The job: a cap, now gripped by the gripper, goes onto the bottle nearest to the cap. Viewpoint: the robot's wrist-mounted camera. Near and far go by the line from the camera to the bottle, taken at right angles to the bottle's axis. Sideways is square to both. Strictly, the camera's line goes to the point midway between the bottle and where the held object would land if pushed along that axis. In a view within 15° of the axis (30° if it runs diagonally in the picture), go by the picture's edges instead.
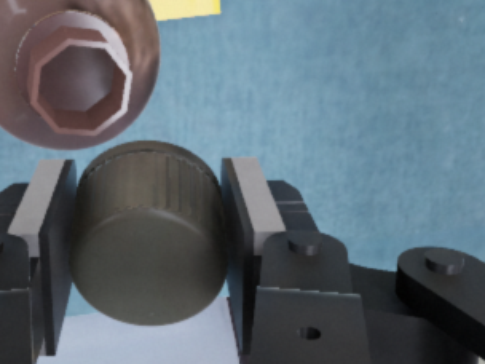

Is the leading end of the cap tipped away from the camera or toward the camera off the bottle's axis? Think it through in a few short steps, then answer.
Leading end at [149, 201]
10 mm back along its center line: [148, 236]
If it were straight, that would be at [160, 223]
The difference has a component of 7.5 px away from the camera
At about 4.66 px/mm, that's 7.5 / 4.66 = 1.6 mm
Its back end leans asin(1.6 / 10) = 9° that way, so its leading end points toward the camera
Answer: toward
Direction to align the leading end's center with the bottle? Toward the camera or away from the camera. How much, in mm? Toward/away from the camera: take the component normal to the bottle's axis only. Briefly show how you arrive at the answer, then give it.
Leading end at [149, 201], bottle at [82, 88]
Gap along the axis ≈ 38.1 mm
Pushed straight on, it lands at [115, 139]
Its miss has a component of 61.1 px away from the camera
Scale that way ≈ 3.86 px/mm
Offset = 61.1 / 3.86 = 15.8 mm
Answer: 15.8 mm toward
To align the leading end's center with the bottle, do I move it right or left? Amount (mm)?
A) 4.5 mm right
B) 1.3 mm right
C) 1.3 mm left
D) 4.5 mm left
C
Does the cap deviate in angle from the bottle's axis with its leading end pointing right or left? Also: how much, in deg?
19 deg right
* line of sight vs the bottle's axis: 17 deg
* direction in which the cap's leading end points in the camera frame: [0.02, -0.55, 0.83]
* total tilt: 21 deg
